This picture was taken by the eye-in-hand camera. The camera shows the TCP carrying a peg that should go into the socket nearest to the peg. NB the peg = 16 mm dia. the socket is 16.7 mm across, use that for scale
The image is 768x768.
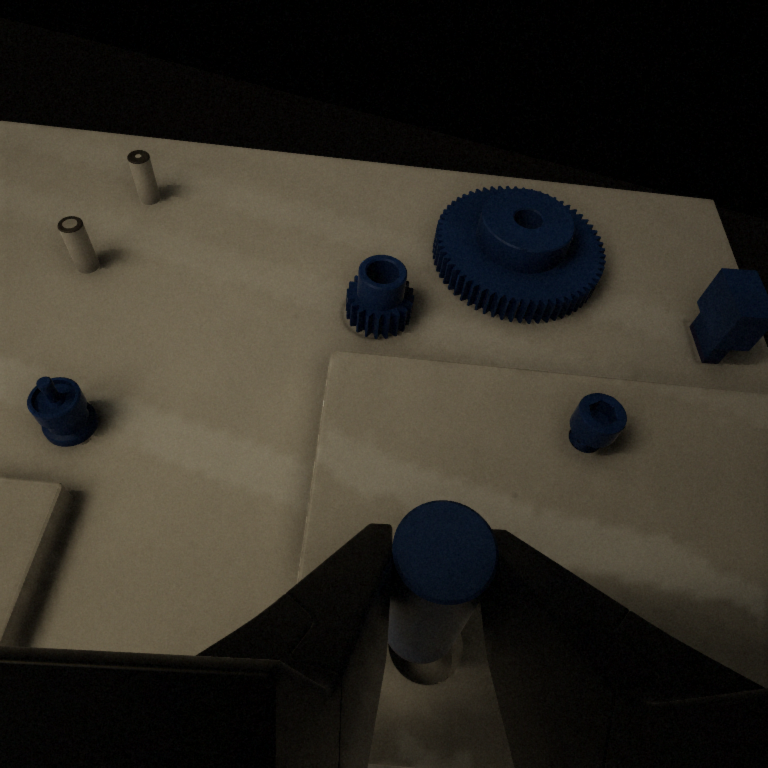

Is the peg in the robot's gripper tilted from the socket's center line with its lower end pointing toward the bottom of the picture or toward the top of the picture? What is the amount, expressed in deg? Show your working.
Lower end at (420, 624)
30 mm back along its center line: (433, 584)
If it were straight, that would be at (442, 582)
The difference has a component of 2.6 px toward the bottom of the picture
At about 5.73 px/mm, that's 2.6 / 5.73 = 0.5 mm
Its tail end leans asin(0.5 / 30) = 1° that way, so its lower end points toward the top of the picture
So: Up, 1 degree

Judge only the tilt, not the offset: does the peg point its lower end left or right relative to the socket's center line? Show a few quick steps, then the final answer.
Lower end at (420, 624)
30 mm back along its center line: (433, 584)
If it were straight, that would be at (442, 582)
The difference has a component of 8.6 px left
At about 5.63 px/mm, that's 8.6 / 5.63 = 1.5 mm
Its tail end leans asin(1.5 / 30) = 3° that way, so its lower end points right
So: Right

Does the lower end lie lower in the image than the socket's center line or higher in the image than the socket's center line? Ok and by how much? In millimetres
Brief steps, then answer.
Lower end at (420, 624), socket at (425, 643)
Gap along the axis ≈ 9.3 mm
Pushed straight in, it lands at (415, 633)
Its miss has a component of 9.4 px toward the top of the picture
Scale that way ≈ 4.65 px/mm
Offset = 9.4 / 4.65 = 2.0 mm
So: Higher, 2.0 mm

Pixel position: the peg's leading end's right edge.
(457, 624)

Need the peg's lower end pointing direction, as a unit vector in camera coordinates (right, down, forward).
[-0.03, 0.55, 0.83]

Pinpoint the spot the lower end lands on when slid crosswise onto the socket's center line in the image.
(431, 634)
